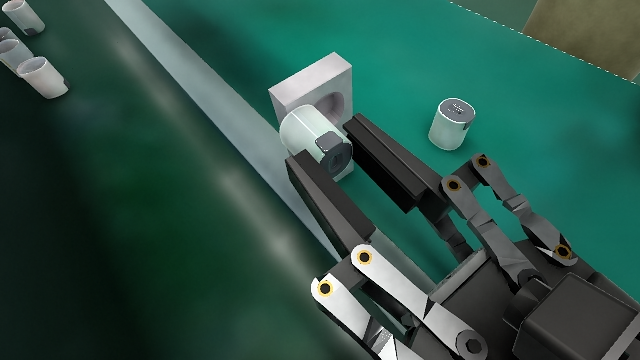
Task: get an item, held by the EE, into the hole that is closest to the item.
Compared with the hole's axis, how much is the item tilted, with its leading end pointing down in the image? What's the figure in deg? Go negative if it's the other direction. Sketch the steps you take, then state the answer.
Leading end at (299, 126)
30 mm back along its center line: (329, 157)
If it were straight, that would be at (329, 157)
The difference has a component of 0.9 px up in the image
At about 1.81 px/mm, that's 0.9 / 1.81 = 0.5 mm
Its back end leans asin(0.5 / 30) = 1° that way, so its leading end points down in the image
Final answer: +1

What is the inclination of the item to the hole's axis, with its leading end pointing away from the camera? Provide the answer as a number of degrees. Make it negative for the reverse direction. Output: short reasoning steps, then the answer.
Leading end at (299, 126)
30 mm back along its center line: (329, 157)
If it were straight, that would be at (329, 157)
The difference has a component of 0.1 px away from the camera
At about 0.9 px/mm, that's 0.1 / 0.9 = 0.1 mm
Its back end leans asin(0.1 / 30) = 0° that way
Final answer: 0

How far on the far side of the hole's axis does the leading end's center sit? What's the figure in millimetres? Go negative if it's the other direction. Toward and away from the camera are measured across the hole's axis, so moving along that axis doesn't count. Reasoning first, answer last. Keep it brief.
Leading end at (299, 126), hole at (326, 113)
Gap along the axis ≈ 0.3 mm
Pushed straight in, it lands at (298, 126)
Its miss has a component of 11.8 px toward the camera
Scale that way ≈ 0.99 px/mm
Offset = 11.8 / 0.99 = 11.9 mm
Final answer: -11.9

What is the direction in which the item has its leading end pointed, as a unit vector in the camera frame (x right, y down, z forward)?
[-0.60, -0.65, 0.47]

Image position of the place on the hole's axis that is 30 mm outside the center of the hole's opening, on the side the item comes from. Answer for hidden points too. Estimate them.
(357, 142)
